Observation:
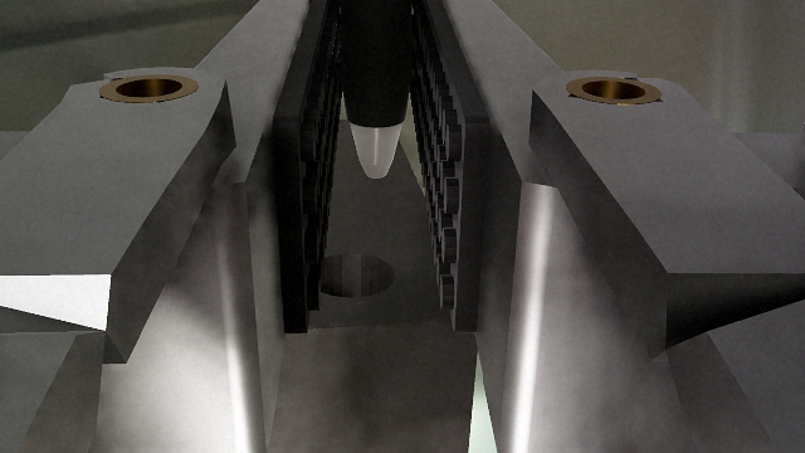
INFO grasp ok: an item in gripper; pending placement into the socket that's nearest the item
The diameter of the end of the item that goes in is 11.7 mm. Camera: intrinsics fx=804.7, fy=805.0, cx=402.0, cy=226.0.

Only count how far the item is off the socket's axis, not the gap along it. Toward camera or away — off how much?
3 mm toward the camera.
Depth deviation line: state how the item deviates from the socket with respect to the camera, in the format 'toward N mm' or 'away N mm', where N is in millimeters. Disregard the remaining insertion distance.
toward 3 mm
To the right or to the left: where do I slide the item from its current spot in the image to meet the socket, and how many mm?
To the left, 4 mm
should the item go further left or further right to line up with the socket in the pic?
further left
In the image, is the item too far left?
No
